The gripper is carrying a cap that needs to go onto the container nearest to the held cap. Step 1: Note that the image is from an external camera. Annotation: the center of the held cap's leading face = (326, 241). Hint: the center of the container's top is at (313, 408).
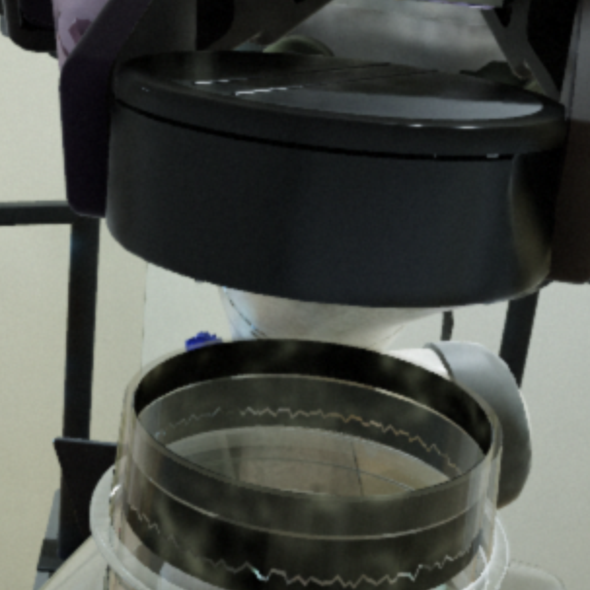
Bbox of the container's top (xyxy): [121, 334, 503, 502]
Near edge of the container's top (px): (303, 500)
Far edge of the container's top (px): (321, 337)
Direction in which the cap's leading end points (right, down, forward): [-0.09, 0.93, 0.36]
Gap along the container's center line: 21.1 mm
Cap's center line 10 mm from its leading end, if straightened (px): (335, 162)
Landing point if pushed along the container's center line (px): (309, 395)
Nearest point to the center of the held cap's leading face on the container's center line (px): (331, 252)

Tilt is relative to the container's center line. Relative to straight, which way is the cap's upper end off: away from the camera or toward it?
Its upper end is off away from the camera.

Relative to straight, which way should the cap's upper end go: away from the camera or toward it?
Its upper end should go toward the camera.

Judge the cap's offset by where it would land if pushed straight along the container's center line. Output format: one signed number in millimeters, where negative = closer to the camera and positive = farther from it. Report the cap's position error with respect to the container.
3.8

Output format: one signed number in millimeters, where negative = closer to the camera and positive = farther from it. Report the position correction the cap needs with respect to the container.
-3.8
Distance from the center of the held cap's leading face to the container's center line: 3.9 mm
